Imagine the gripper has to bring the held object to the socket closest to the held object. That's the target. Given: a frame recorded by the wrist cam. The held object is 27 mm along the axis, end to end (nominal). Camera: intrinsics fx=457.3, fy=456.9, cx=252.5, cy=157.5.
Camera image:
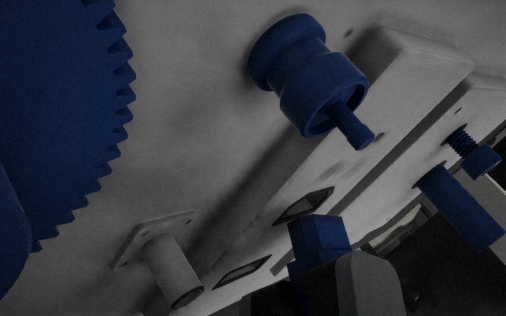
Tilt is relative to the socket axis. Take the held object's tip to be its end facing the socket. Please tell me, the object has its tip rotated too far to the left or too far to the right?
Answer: Too far to the right.
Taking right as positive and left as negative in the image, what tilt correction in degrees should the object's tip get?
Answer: -22°
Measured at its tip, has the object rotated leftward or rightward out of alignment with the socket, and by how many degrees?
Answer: Rightward, 22°
